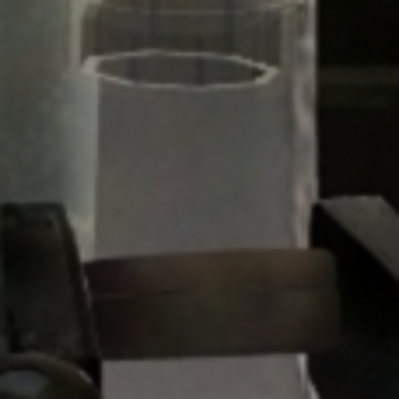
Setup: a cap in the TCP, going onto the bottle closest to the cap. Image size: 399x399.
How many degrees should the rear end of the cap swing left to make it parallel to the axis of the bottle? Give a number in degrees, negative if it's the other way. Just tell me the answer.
7
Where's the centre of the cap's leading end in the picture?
[199, 258]
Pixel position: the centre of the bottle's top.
[177, 71]
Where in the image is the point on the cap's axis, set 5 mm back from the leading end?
[204, 309]
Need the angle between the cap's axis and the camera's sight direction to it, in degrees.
87
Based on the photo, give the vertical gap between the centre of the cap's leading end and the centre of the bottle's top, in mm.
19.1
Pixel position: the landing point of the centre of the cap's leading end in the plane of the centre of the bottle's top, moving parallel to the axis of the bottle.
[201, 75]
